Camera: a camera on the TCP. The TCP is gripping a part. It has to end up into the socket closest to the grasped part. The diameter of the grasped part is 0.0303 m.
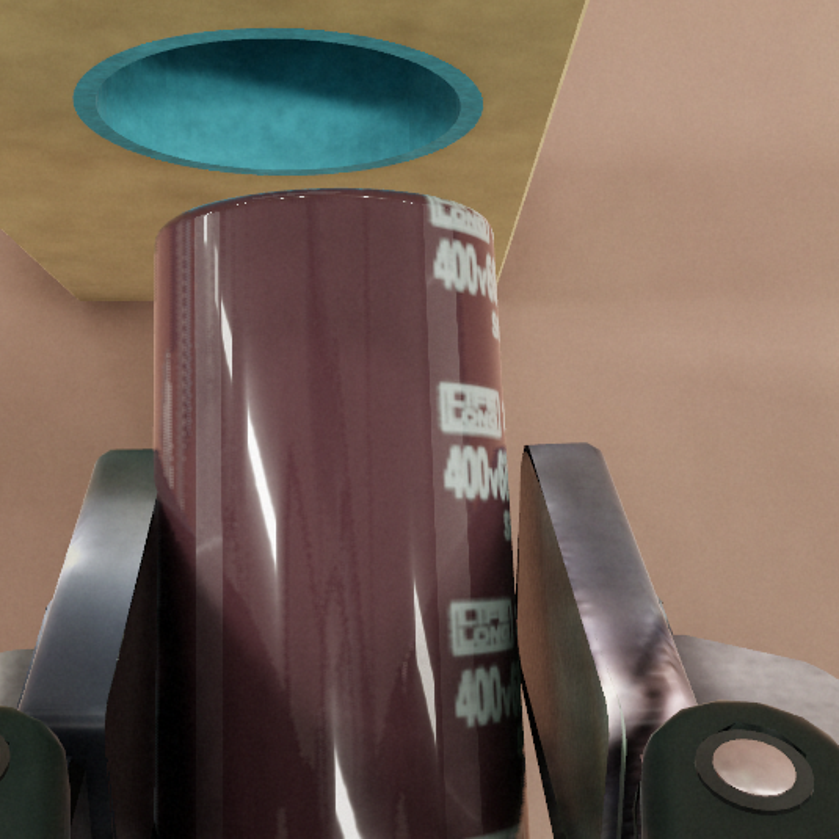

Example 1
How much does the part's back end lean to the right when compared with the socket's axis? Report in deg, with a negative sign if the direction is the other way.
2
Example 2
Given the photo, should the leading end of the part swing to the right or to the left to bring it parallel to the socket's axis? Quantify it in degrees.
2° right
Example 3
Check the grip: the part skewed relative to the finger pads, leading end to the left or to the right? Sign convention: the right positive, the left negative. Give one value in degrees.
0
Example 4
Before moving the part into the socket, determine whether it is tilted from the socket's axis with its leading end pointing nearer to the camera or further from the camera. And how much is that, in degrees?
1° nearer
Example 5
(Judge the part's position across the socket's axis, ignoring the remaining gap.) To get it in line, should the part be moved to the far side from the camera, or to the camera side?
To the camera side, 1.6 mm.
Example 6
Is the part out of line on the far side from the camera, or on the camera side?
On the far side from the camera, 1.6 mm.
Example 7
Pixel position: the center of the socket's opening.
[278, 113]
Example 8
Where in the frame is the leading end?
[323, 230]
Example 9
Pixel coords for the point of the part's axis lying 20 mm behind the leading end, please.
[329, 454]
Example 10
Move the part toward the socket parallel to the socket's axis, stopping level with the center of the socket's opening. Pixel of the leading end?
[323, 119]
